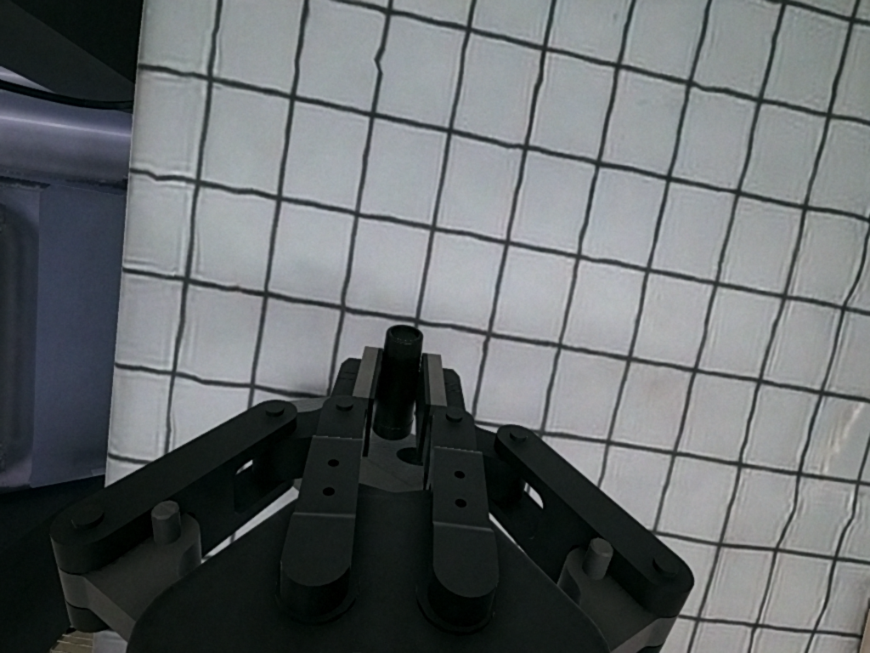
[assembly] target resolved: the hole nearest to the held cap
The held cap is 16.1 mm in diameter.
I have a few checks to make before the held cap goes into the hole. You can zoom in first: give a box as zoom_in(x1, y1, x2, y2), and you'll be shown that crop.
zoom_in(270, 290, 480, 500)
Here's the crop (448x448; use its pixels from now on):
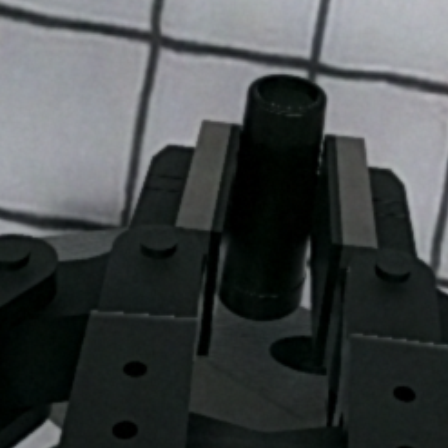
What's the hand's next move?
Tilt the held cap's tail end 21 degrees away from the camera, pivoting on its leading end. Shift the held cap 12 mm right and 8 mm toward the camera. Then slide it straight in.
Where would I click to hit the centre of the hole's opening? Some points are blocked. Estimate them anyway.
(317, 354)
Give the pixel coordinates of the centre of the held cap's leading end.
(259, 293)
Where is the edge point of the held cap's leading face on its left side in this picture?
(217, 287)
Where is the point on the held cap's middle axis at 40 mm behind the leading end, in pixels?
(285, 110)
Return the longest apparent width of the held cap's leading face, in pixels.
86 px
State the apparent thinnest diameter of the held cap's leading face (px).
56 px
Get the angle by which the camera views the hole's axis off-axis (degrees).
68 degrees
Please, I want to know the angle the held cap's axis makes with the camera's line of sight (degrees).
50 degrees
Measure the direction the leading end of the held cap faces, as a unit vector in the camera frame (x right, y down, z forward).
[-0.15, 0.87, 0.46]
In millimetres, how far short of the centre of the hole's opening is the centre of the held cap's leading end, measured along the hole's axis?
7 mm
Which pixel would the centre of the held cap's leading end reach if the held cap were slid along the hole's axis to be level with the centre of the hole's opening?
(254, 331)
